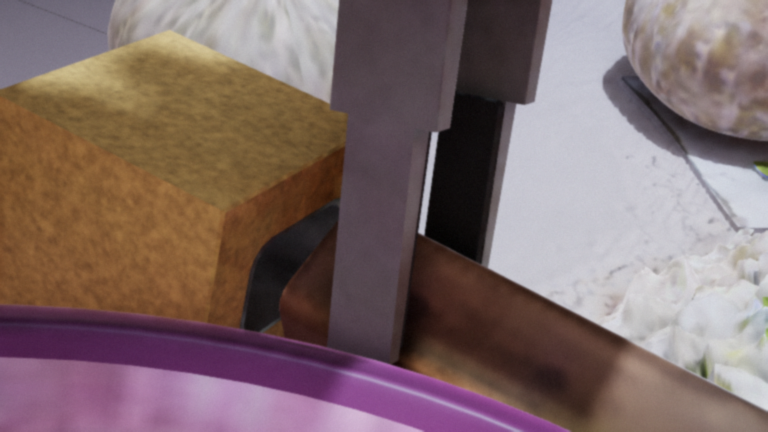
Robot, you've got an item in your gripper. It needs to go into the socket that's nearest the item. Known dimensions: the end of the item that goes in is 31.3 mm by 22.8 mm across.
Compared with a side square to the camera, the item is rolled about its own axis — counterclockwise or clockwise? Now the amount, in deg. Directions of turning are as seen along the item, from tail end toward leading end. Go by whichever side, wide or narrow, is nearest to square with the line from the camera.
clockwise, 27°

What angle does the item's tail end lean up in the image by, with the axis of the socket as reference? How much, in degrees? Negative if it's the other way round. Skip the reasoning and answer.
0

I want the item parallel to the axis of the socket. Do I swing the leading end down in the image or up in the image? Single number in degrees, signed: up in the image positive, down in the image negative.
0

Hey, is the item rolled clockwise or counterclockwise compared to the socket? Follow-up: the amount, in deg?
counterclockwise, 27°

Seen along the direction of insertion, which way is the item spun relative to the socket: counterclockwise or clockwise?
It's spun counterclockwise.

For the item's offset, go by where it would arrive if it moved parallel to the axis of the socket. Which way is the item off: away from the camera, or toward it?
away

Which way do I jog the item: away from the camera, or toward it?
toward

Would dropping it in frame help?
Yes

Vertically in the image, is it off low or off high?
High

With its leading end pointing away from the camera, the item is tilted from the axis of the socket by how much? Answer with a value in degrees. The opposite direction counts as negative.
-1
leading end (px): (319, 273)
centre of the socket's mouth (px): (293, 269)
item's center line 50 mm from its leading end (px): (527, 382)
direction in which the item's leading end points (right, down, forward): [-0.84, -0.42, 0.34]
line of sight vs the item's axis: 68°
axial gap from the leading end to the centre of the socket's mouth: 5 mm
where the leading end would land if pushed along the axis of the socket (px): (300, 263)
